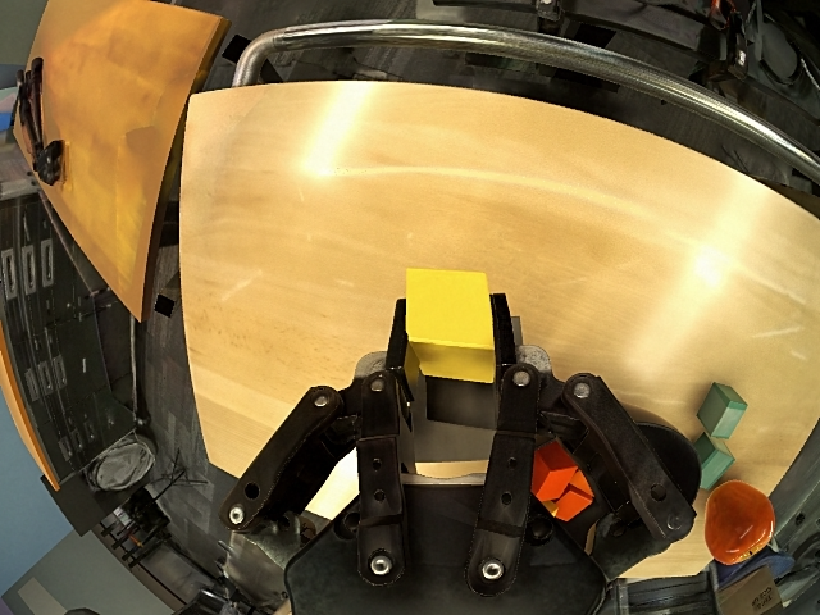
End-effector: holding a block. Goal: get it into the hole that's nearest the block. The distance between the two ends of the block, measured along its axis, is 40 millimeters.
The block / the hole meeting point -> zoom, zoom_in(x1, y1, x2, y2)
zoom_in(330, 190, 620, 480)
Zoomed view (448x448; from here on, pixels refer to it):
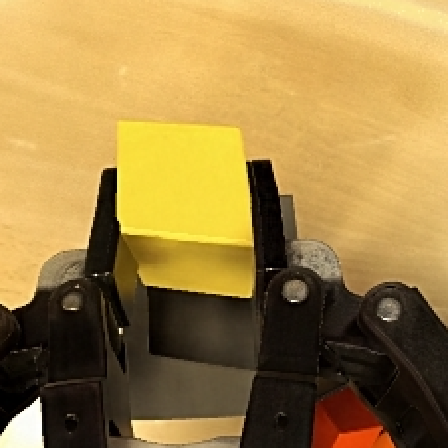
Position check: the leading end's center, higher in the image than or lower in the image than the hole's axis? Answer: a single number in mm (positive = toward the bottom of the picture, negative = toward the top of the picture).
-19.3
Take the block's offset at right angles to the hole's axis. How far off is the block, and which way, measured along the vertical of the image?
19.3 mm toward the top
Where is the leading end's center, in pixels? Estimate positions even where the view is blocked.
(194, 241)
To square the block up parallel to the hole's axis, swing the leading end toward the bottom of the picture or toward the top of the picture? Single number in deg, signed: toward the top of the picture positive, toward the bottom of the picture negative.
6
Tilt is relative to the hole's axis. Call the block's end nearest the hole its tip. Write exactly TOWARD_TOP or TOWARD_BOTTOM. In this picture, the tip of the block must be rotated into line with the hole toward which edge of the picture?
TOWARD_TOP
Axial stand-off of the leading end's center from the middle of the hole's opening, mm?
Can't tell exactly from nearly end-on: probably 3 to 21 mm. A side view would help.
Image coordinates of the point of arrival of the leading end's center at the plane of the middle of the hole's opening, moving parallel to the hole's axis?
(193, 247)
